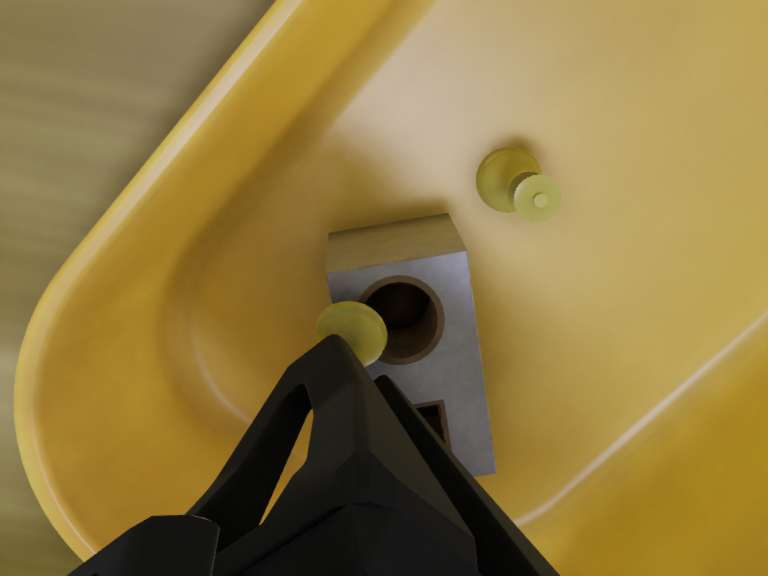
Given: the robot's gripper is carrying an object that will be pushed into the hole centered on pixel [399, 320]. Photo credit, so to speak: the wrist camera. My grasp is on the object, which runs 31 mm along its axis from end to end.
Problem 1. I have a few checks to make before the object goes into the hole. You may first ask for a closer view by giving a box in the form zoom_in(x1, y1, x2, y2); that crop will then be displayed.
zoom_in(230, 150, 530, 450)
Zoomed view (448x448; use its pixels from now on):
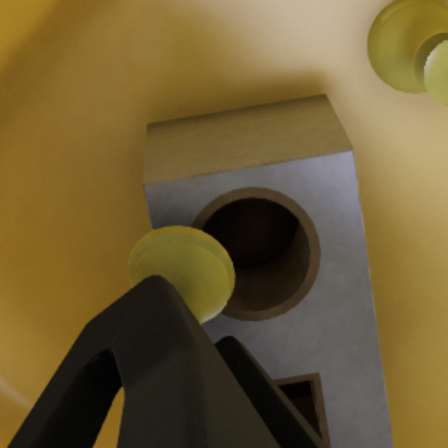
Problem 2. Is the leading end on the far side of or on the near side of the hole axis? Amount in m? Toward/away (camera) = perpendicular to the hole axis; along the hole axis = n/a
0.002 m to the near side
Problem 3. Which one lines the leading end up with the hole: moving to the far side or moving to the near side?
far side
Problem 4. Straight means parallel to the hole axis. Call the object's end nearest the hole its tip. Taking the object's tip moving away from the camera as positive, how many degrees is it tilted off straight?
-18.6°
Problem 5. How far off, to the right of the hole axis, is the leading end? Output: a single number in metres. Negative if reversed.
-0.011
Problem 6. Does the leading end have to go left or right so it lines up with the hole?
right
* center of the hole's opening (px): [253, 255]
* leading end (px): [182, 268]
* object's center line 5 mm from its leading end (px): [178, 291]
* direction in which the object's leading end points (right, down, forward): [0.06, -0.61, 0.79]
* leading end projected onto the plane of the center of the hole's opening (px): [181, 251]
